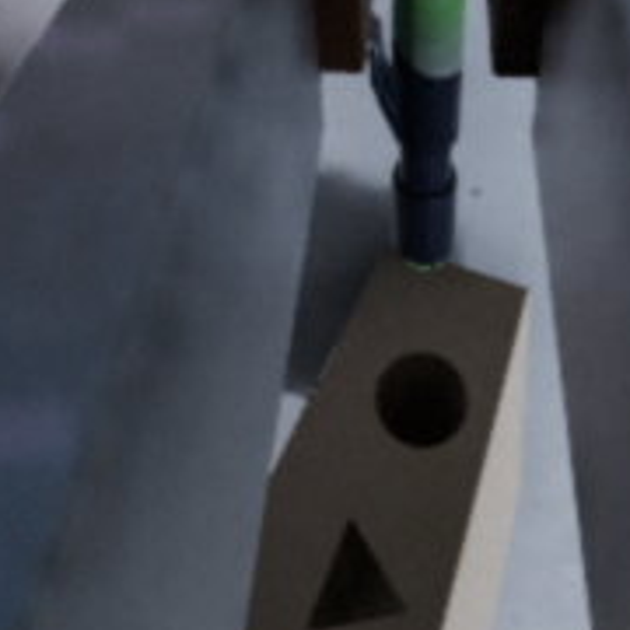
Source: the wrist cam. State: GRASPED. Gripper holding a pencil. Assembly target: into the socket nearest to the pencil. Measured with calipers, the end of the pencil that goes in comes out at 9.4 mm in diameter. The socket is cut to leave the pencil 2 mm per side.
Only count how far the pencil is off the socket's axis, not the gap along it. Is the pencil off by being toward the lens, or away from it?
Away from the lens, 5.7 mm.
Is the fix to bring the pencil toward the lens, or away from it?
Toward the lens, 5.7 mm.
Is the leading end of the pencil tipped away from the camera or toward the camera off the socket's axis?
away
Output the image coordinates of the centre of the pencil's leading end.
[423, 241]
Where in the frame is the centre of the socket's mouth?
[421, 397]
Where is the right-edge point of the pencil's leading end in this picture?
[454, 243]
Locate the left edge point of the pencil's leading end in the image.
[392, 240]
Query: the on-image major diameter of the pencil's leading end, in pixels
63 px
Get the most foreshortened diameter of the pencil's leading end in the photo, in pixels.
56 px
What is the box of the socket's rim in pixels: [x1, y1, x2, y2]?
[375, 352, 468, 447]
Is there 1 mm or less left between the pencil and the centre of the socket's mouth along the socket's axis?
no
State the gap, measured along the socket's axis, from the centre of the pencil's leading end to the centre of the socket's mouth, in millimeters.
20.9 mm
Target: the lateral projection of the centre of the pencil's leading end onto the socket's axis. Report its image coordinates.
[423, 274]
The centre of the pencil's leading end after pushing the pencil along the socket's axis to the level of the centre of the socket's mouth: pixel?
[421, 359]
